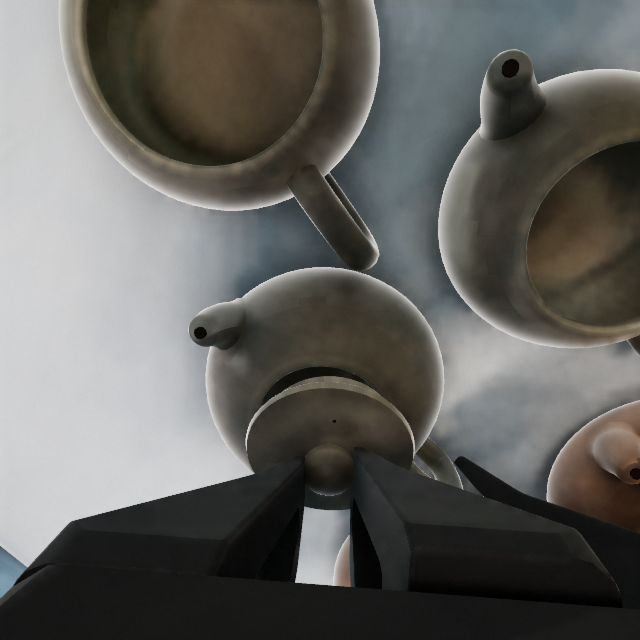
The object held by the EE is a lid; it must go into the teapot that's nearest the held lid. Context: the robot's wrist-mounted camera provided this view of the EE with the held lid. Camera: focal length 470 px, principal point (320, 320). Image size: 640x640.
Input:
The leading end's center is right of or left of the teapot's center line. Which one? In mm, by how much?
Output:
right, 2 mm

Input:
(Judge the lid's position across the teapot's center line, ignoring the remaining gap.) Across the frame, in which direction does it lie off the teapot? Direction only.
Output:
right
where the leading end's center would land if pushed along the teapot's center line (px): (331, 410)

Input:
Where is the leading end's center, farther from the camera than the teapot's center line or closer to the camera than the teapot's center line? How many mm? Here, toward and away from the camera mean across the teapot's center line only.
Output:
closer, 6 mm

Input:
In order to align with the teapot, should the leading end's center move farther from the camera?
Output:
yes
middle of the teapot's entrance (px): (322, 425)
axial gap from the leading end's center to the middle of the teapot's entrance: 8 mm
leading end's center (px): (330, 426)
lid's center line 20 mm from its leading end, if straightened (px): (328, 475)
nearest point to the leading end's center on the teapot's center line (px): (321, 442)

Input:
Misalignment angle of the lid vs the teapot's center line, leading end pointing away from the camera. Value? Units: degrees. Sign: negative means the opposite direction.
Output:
-7
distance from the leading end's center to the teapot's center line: 6 mm
